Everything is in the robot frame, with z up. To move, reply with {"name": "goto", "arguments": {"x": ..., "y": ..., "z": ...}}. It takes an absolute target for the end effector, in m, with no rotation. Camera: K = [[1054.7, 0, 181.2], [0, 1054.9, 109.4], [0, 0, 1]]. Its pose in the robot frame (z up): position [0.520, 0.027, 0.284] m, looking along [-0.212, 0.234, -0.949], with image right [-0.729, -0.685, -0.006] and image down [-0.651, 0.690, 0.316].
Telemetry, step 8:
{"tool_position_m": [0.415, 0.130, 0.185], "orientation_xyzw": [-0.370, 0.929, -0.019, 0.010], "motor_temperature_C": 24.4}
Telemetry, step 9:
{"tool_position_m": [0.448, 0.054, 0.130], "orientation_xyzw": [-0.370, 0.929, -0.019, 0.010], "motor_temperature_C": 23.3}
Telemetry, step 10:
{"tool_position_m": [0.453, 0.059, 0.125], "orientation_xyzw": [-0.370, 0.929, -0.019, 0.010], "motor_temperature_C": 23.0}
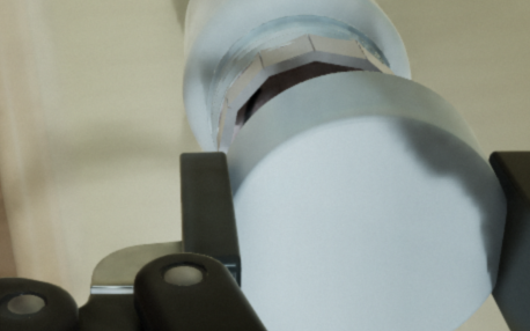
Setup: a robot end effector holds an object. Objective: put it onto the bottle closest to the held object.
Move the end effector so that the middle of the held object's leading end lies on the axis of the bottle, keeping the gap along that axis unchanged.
{"name": "goto", "arguments": {"x": 0.454, "y": 0.061, "z": 0.125}}

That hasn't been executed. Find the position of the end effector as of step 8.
[0.415, 0.130, 0.185]

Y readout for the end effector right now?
0.059 m
